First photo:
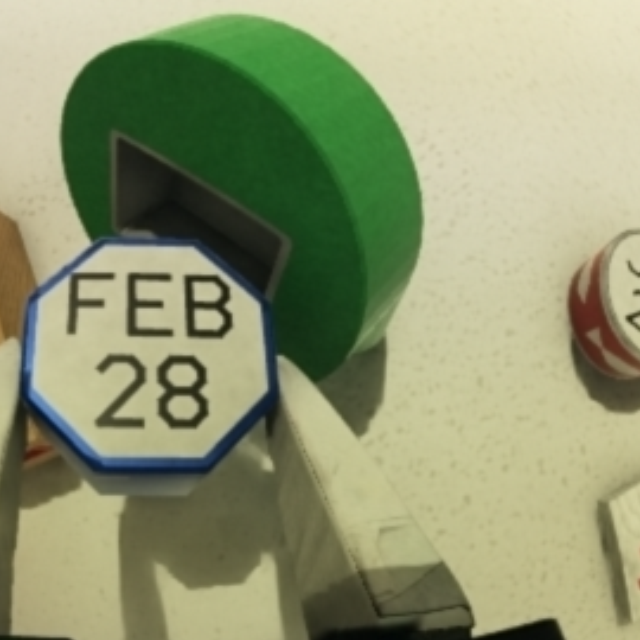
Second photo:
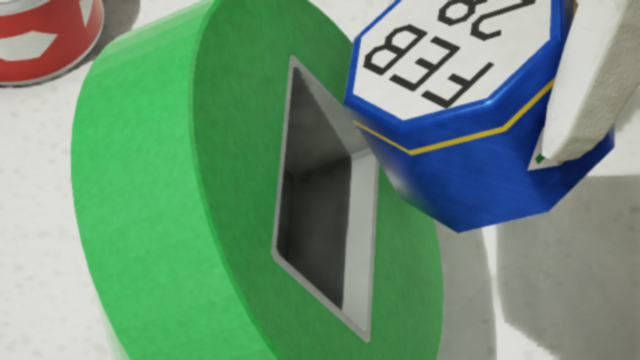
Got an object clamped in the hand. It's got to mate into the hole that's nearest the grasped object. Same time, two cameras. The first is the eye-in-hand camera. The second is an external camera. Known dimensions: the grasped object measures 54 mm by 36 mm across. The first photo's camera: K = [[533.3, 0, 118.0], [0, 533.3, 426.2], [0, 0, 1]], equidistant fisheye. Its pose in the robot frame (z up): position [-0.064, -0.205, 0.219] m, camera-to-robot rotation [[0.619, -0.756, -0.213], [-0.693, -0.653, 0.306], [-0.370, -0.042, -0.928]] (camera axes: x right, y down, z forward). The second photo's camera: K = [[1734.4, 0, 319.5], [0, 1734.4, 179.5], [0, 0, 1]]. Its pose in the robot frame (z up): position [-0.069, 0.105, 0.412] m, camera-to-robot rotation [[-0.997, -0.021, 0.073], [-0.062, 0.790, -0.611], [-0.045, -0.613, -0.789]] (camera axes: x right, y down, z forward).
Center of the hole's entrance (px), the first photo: [186, 232]
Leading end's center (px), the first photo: [220, 304]
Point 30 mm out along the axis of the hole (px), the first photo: [106, 289]
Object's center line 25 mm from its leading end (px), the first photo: [152, 367]
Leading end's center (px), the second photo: [377, 120]
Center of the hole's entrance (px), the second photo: [329, 196]
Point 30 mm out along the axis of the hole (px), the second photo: [439, 158]
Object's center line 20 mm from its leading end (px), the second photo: [453, 100]
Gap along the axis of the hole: 10.3 mm
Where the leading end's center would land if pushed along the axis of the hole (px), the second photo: [341, 134]
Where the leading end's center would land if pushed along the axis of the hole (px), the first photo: [245, 284]
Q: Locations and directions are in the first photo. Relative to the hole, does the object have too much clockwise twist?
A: Yes.
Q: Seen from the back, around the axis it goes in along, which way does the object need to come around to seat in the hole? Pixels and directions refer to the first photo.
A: Counterclockwise
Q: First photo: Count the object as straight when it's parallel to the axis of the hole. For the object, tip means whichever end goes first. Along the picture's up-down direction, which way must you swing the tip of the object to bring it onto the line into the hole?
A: Downward
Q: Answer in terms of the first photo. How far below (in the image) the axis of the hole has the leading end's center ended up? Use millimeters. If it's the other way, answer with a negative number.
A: 20.5
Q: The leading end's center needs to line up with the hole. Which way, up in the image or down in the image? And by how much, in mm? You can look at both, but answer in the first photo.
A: 20.5 mm up
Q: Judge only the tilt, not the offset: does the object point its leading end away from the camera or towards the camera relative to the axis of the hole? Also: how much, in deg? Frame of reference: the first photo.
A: 6.3 degrees towards
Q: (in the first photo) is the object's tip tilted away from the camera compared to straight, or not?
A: no
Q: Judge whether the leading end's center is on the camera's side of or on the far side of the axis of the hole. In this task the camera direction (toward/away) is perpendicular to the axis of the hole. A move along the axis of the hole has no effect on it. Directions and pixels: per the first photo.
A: Camera's side
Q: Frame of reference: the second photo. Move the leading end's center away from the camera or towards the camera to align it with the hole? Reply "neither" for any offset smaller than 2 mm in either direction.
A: Towards
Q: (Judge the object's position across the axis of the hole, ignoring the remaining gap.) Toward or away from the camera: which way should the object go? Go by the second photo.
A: Toward the camera
